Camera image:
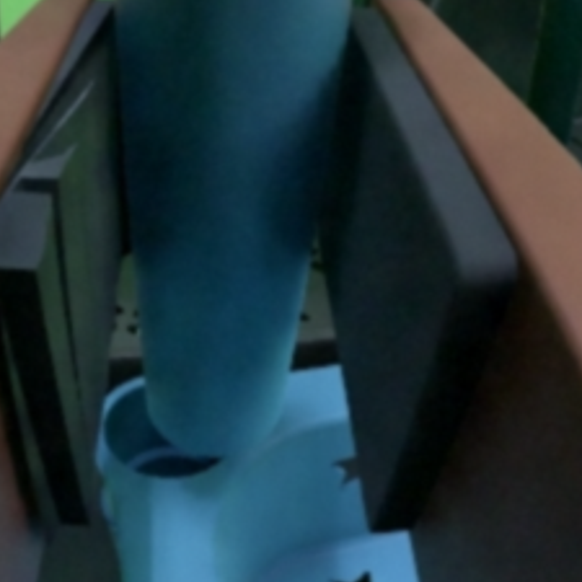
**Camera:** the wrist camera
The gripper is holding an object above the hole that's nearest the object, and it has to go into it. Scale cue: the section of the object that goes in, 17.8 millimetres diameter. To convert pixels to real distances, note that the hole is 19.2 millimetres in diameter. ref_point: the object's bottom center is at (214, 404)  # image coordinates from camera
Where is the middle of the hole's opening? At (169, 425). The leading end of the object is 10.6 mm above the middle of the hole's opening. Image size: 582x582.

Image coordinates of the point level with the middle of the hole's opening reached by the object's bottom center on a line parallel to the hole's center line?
(213, 452)

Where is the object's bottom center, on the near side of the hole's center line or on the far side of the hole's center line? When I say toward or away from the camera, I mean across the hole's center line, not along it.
Near side

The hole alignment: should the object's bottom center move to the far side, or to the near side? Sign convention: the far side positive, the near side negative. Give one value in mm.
+5.3

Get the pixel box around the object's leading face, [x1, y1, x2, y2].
[147, 354, 280, 461]

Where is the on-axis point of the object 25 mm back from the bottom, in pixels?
(220, 277)

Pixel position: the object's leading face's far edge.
(212, 354)

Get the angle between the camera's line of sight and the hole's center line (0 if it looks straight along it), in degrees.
40

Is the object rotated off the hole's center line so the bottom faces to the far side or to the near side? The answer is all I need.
Far side

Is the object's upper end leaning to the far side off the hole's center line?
No

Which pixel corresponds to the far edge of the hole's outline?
(170, 379)

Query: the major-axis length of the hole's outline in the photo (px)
132

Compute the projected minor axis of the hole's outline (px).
96

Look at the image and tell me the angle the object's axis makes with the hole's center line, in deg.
8
